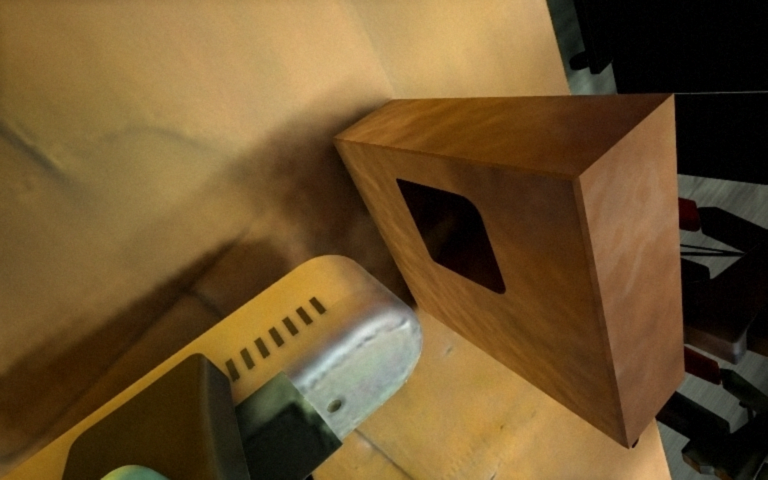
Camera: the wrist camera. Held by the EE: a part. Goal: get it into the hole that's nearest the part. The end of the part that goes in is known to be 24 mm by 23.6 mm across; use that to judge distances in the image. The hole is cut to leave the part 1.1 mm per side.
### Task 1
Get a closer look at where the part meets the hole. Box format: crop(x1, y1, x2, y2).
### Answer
crop(200, 40, 640, 480)
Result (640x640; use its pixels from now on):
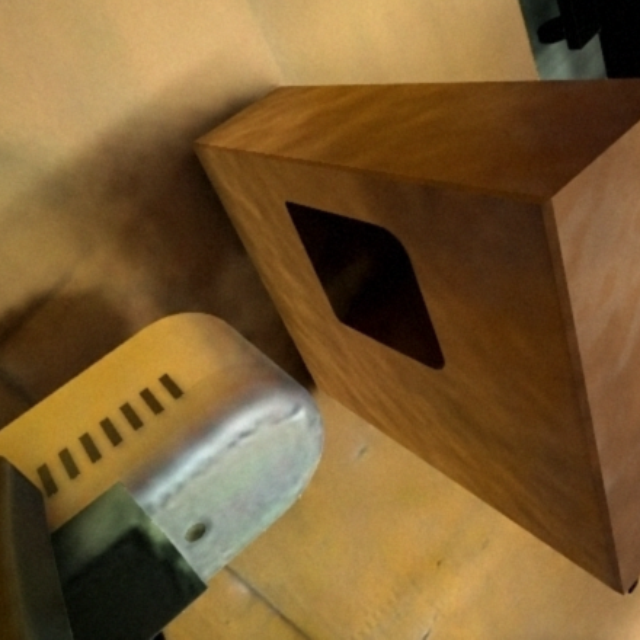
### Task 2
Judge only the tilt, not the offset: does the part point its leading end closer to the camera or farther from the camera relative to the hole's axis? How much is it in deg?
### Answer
Closer, 1°
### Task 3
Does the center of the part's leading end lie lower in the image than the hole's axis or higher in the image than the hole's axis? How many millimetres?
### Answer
Lower, 1.6 mm
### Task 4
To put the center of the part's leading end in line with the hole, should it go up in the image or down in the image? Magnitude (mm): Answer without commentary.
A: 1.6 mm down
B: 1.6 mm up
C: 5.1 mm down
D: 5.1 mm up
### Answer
B
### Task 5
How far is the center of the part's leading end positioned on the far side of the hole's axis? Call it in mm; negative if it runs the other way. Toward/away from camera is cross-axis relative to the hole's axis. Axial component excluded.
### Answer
1.8
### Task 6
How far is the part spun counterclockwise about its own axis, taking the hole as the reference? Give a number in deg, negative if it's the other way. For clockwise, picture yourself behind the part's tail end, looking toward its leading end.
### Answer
-8
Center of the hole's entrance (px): [362, 284]
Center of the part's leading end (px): [277, 369]
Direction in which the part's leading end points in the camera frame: [0.77, -0.57, 0.28]
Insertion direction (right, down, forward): [0.76, -0.59, 0.29]
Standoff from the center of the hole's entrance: 17.9 mm
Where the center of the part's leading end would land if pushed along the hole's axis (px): [365, 296]
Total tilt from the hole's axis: 1°
